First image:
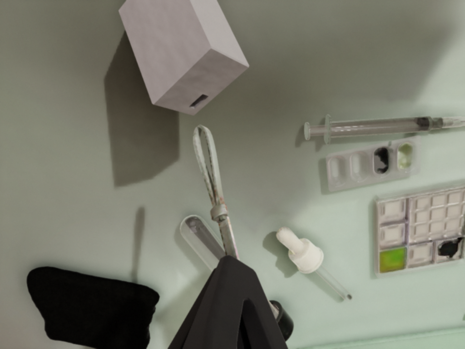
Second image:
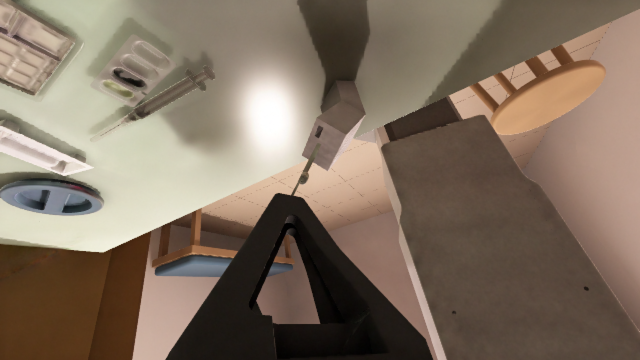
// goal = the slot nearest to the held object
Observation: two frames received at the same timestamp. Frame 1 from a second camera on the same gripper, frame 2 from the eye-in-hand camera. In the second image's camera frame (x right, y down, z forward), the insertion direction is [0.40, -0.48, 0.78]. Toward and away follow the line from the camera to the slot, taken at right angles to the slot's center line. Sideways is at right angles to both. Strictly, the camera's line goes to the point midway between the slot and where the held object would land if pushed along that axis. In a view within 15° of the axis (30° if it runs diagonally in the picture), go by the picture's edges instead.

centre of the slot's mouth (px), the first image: [198, 101]
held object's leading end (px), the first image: [199, 127]
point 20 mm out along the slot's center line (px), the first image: [213, 138]
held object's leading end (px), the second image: [318, 145]
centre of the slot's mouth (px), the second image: [318, 131]
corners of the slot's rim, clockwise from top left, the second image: [318, 125], [323, 127], [318, 138], [314, 135]
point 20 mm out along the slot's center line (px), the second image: [307, 141]
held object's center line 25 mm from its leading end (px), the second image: [309, 163]
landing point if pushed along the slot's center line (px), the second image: [327, 137]
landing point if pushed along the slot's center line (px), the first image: [187, 97]
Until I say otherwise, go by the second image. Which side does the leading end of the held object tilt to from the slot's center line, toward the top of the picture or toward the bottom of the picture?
up
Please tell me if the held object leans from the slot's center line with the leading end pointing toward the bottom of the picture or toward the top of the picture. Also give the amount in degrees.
10° up
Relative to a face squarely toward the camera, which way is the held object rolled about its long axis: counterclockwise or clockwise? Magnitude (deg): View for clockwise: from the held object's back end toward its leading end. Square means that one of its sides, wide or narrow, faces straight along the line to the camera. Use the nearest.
1° counterclockwise
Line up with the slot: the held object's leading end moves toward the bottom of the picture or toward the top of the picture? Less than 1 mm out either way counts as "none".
up
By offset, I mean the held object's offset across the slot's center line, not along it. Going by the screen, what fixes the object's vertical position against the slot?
Bring it higher
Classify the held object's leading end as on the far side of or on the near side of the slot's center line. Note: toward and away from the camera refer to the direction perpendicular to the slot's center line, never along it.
near side
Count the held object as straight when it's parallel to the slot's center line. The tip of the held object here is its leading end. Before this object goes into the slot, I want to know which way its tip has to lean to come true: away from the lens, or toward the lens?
Toward the lens
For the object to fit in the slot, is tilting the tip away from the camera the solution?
No
